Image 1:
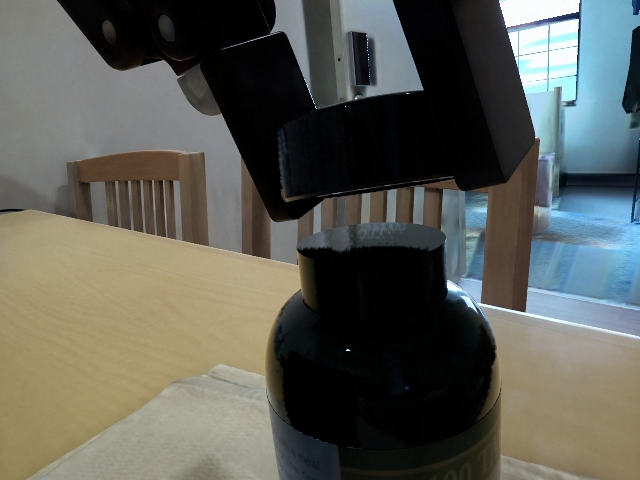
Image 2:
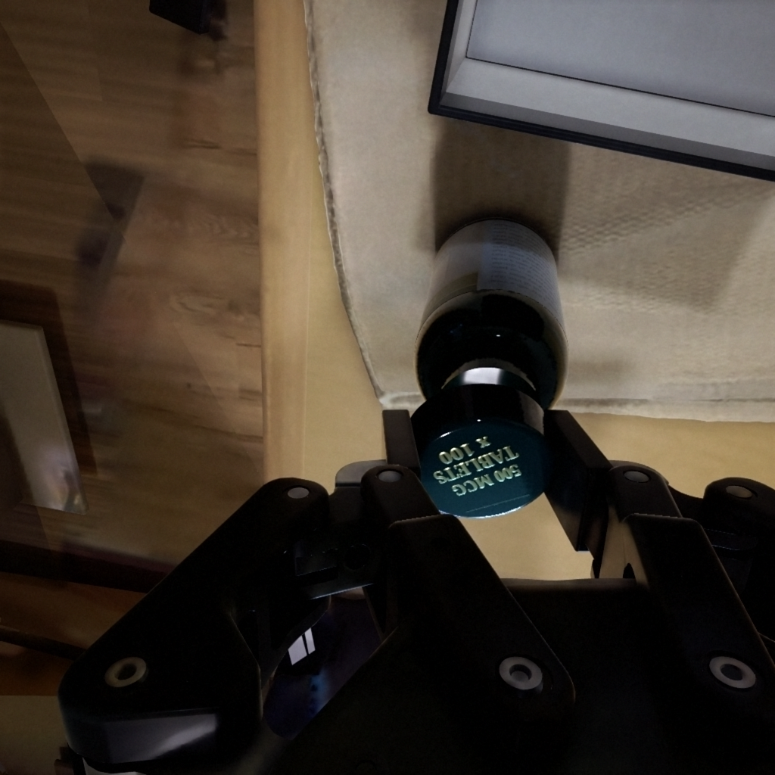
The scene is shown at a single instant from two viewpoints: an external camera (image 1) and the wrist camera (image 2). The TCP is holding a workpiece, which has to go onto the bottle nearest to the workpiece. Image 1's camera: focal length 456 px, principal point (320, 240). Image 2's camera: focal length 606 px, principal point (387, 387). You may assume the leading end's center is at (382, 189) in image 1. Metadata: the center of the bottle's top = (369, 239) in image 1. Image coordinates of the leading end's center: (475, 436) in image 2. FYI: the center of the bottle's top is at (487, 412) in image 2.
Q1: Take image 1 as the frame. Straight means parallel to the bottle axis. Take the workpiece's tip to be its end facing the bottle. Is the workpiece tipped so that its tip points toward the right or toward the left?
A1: Its tip points toward the right.
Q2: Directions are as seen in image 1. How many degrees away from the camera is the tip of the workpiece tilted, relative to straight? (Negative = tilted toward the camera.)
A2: -10°
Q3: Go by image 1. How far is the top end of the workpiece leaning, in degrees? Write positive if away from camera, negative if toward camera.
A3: +10°
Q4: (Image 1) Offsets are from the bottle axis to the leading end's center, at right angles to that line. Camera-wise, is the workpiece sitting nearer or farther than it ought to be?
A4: nearer
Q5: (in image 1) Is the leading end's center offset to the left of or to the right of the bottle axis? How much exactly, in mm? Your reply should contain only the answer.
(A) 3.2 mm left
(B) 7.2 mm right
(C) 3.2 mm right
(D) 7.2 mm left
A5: C
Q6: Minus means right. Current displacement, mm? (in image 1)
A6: -3.2 mm
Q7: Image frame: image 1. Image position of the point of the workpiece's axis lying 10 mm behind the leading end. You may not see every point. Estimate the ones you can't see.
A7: (375, 138)
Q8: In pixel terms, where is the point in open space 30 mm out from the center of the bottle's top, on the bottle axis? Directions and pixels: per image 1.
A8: (357, 87)
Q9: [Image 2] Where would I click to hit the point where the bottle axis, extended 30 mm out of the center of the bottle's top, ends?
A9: (485, 482)
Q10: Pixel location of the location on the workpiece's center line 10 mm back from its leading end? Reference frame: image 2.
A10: (479, 462)
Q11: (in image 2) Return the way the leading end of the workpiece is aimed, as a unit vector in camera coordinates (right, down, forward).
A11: [0.01, -0.65, 0.76]
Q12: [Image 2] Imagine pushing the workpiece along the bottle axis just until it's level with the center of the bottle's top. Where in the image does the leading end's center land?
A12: (476, 414)
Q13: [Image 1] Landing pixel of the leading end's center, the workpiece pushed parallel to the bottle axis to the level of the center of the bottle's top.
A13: (385, 239)
